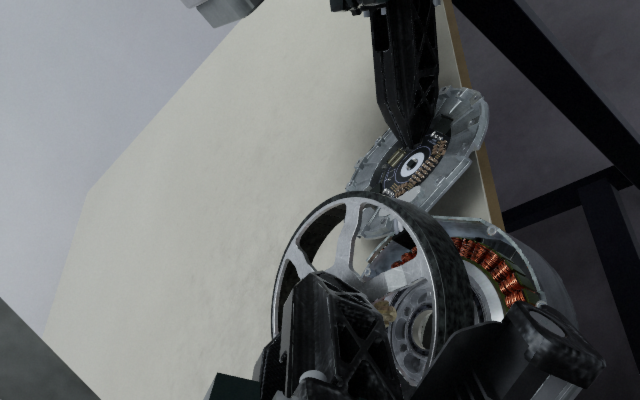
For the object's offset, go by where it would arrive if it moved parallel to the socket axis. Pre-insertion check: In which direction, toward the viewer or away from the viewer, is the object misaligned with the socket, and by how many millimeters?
Away from the viewer, 6.0 mm
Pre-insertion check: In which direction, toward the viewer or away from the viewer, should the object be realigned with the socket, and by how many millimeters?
Toward the viewer, 6.0 mm
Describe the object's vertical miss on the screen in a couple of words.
Too far up
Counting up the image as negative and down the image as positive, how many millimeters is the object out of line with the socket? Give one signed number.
-1.0 mm
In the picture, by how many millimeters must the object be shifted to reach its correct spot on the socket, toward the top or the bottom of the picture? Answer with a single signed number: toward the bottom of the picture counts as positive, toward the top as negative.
+1.0 mm
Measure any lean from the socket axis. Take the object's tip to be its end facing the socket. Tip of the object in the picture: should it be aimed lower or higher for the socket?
lower
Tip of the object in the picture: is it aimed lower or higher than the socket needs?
higher
